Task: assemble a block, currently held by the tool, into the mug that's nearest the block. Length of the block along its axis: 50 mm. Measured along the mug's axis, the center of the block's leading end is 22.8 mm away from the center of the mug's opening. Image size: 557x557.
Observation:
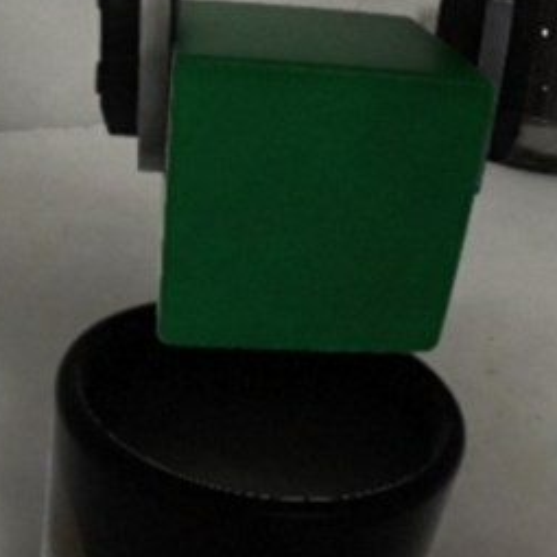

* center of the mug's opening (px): [266, 381]
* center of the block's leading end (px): [284, 282]
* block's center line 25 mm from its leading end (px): [300, 163]
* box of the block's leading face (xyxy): [156, 221, 438, 356]
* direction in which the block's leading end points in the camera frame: [-0.06, 0.90, 0.44]
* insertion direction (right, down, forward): [-0.11, 0.93, 0.34]
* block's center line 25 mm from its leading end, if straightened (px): [305, 159]
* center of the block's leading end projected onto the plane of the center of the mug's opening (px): [266, 382]
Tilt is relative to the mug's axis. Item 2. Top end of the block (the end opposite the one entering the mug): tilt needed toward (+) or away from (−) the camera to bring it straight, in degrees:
-7°
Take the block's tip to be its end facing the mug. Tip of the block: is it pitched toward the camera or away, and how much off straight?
Away, 7°
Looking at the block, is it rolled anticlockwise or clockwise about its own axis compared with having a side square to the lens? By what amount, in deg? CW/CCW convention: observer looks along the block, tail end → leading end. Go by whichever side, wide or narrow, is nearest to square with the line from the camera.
11° anticlockwise
